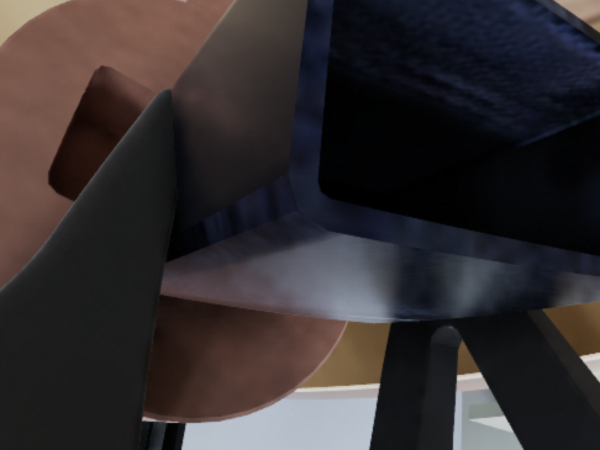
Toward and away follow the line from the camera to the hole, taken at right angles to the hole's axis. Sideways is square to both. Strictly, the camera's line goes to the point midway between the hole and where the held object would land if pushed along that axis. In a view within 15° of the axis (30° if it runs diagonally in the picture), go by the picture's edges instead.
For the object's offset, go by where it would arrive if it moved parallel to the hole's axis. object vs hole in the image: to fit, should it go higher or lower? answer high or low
high
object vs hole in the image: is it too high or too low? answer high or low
low
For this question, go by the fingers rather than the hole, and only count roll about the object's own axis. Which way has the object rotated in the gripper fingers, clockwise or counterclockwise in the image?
Counterclockwise
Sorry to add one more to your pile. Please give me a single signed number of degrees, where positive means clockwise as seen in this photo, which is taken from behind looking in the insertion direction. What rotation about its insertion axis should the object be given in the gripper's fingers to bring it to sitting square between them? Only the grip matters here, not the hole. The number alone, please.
9
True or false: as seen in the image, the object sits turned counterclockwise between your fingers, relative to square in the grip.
True
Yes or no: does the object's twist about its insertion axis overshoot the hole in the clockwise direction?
No
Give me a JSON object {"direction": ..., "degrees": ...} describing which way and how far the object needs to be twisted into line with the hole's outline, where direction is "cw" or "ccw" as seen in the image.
{"direction": "cw", "degrees": 9}
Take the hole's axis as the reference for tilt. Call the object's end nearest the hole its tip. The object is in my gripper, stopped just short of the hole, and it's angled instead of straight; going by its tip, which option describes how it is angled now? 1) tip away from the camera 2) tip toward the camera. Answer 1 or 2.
1
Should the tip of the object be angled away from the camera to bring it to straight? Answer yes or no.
no
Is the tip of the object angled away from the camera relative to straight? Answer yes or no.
yes
